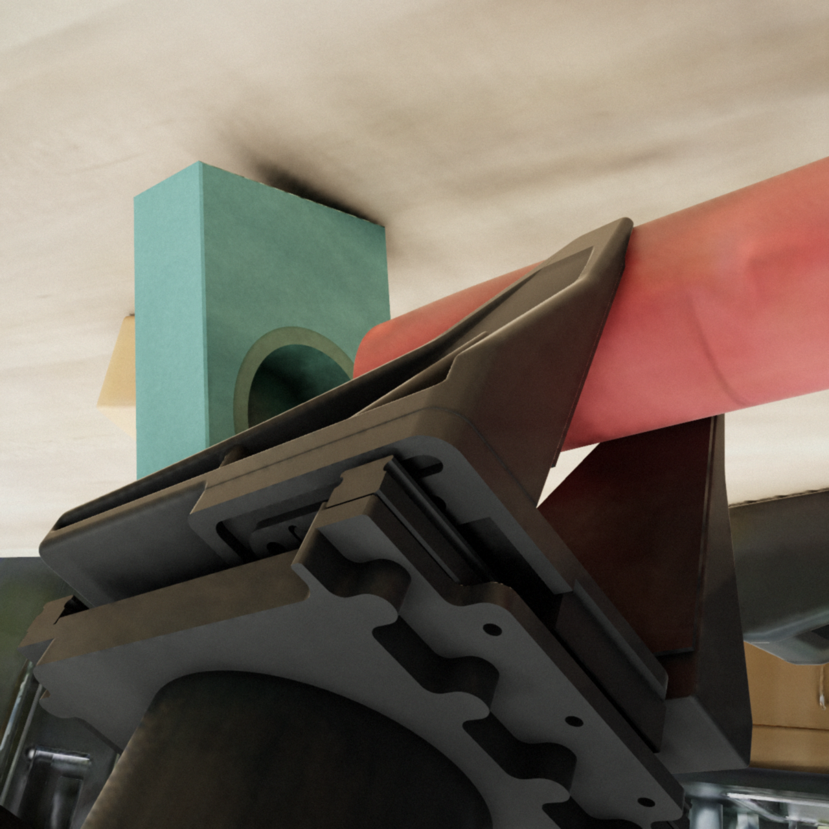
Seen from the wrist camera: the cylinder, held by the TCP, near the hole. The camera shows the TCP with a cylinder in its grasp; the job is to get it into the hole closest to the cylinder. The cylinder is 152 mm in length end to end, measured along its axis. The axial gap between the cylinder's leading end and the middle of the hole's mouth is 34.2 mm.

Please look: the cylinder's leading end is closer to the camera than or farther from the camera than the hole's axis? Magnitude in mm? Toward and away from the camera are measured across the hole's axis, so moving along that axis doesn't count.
closer, 1.7 mm
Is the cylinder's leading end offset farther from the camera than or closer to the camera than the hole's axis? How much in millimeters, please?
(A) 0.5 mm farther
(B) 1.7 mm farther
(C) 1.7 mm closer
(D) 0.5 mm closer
C
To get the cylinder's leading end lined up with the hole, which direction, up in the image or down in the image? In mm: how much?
down, 0.5 mm
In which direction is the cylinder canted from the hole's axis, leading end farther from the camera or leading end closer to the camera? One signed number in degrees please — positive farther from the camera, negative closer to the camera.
-3
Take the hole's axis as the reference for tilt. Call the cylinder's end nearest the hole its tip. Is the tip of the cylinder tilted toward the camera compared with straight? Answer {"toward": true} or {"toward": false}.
{"toward": true}
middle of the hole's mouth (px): (312, 428)
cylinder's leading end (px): (405, 403)
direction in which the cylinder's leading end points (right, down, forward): [-0.77, 0.22, 0.60]
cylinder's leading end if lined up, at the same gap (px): (410, 404)
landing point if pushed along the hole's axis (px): (306, 428)
